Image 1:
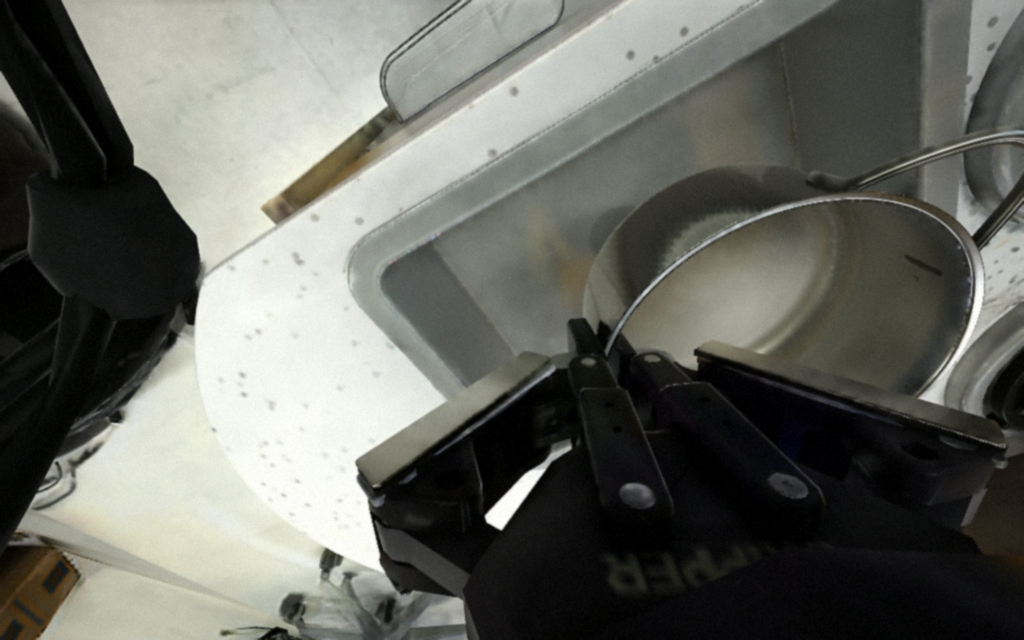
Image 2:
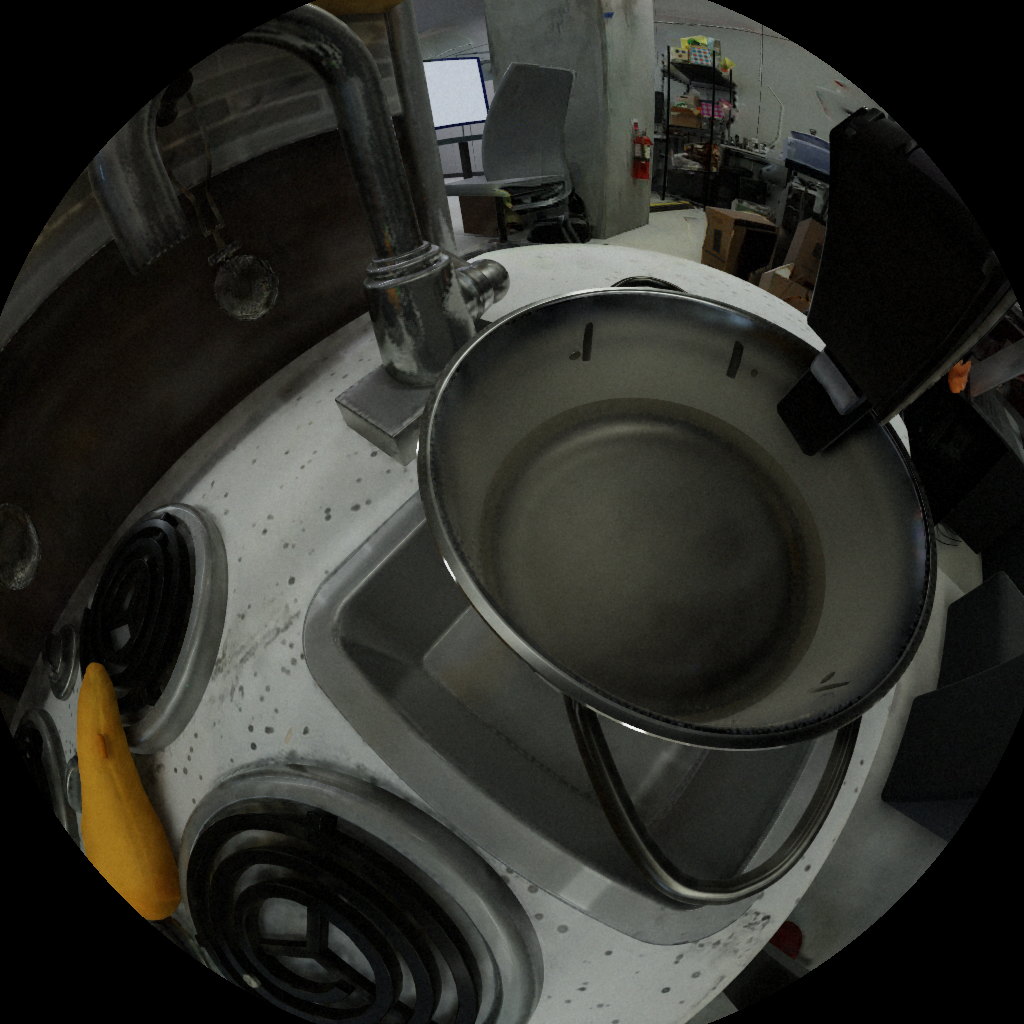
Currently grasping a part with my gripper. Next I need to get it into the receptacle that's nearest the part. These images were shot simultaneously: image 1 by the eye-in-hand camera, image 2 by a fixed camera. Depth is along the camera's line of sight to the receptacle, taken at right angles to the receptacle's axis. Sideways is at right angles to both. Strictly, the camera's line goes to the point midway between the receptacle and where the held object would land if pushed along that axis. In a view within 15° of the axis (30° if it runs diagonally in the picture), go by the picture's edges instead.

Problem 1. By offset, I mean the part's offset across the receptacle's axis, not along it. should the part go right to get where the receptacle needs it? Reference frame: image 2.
yes
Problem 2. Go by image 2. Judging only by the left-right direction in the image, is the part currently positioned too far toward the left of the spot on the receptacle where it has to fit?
Yes
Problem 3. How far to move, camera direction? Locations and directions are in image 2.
18 mm away from the camera.
